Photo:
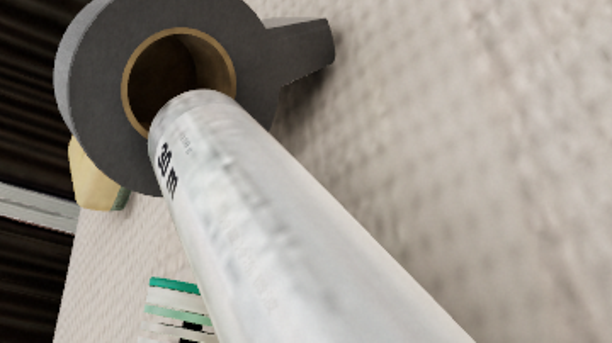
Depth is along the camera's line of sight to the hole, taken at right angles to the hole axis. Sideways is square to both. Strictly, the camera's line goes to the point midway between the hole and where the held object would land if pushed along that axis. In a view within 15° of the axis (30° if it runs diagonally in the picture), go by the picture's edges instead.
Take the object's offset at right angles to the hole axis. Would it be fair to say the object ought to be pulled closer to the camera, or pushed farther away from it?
pulled
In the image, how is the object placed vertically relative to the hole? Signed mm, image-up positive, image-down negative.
-13.1 mm
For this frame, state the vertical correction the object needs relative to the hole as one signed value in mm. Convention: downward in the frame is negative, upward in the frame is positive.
+13.1 mm
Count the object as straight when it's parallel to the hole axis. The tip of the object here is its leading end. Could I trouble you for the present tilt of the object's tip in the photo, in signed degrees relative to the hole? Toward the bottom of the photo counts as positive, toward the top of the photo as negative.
-11°
